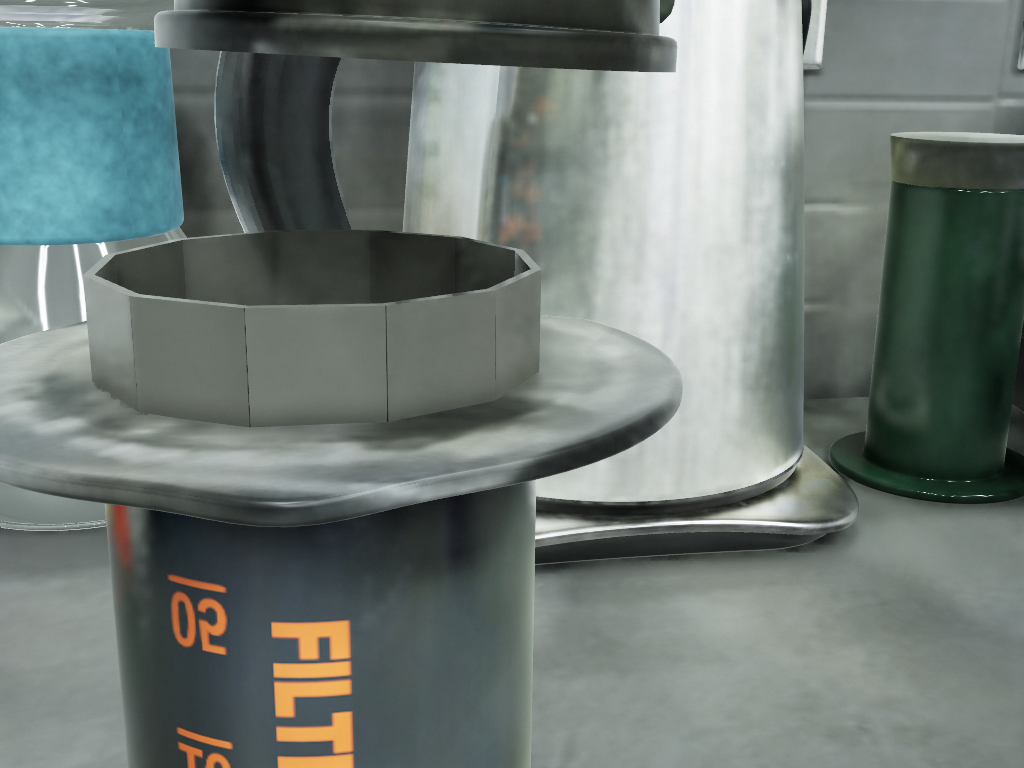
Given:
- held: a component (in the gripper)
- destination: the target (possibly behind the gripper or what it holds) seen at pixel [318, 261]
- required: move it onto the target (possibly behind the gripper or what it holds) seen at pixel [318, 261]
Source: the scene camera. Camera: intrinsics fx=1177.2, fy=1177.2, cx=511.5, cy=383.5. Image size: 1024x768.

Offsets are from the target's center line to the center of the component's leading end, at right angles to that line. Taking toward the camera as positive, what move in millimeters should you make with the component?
11 mm
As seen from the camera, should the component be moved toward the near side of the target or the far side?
near
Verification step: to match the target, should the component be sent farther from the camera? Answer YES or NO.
NO
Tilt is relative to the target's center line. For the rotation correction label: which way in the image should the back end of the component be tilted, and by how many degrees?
Left, 2°
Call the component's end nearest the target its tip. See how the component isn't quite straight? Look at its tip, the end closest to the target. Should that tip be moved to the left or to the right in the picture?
Right
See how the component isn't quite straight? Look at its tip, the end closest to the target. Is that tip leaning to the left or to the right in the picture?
Left
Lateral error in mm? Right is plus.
15 mm
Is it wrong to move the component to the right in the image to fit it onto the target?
Yes
